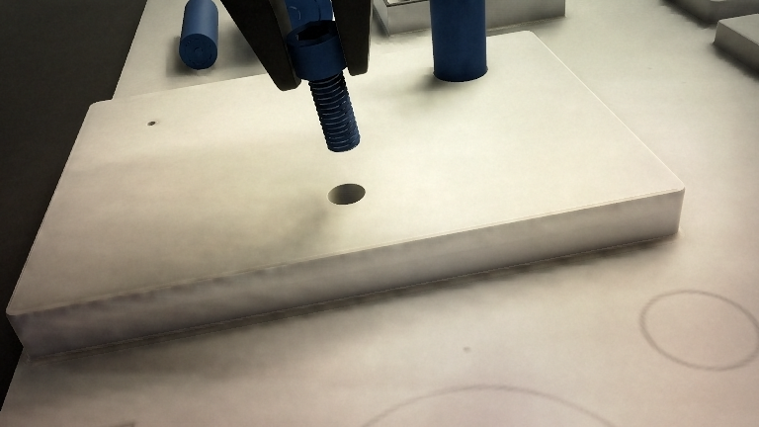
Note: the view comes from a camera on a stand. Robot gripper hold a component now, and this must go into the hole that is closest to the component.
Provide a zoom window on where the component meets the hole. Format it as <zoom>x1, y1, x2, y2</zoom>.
<zoom>230, 0, 500, 270</zoom>
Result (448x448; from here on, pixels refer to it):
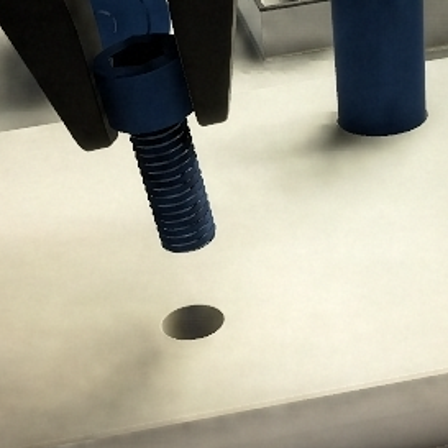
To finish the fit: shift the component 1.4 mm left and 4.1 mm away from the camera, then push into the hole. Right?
Not yet. That move goes the wrong way. Swing the component's upper end 6° right and 3° away from the camera, pivoting on its bottom. Move the component 1.4 mm left and 4.1 mm towards the camera. Then slide it straight in.
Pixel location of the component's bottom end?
x=189, y=238
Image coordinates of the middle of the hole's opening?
x=192, y=321
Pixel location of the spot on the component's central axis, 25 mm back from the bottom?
x=144, y=79
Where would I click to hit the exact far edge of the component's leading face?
x=186, y=224
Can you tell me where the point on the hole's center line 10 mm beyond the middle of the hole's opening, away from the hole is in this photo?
x=182, y=262
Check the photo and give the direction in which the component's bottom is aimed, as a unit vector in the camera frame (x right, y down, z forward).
[0.20, 0.76, 0.61]
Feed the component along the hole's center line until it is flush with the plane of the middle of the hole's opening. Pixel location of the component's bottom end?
x=199, y=305
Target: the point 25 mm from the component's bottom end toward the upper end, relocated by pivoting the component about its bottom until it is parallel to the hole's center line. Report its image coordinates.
x=163, y=71
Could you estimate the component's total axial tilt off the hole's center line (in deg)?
7°
